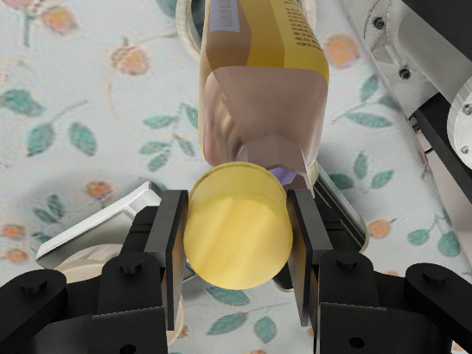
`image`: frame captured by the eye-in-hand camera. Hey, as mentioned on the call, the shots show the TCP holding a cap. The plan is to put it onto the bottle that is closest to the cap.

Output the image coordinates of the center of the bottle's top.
(275, 196)
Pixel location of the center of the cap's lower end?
(237, 209)
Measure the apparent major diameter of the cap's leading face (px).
102 px
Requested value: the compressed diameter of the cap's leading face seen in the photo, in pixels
93 px
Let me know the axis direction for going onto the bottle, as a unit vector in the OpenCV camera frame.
[-0.09, -0.49, 0.87]
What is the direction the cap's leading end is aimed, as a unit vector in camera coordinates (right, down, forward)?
[-0.08, -0.24, 0.97]
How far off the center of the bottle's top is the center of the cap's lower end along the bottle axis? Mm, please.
5.6 mm
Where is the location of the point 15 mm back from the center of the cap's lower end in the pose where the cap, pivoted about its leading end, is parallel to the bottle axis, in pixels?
(239, 242)
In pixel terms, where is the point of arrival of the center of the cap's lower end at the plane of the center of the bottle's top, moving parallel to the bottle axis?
(237, 197)
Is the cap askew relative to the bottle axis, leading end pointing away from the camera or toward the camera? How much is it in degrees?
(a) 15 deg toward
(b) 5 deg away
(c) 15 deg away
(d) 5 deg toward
c
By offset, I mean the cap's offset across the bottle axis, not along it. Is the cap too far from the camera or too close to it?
Too close to the camera, by 1.3 mm.
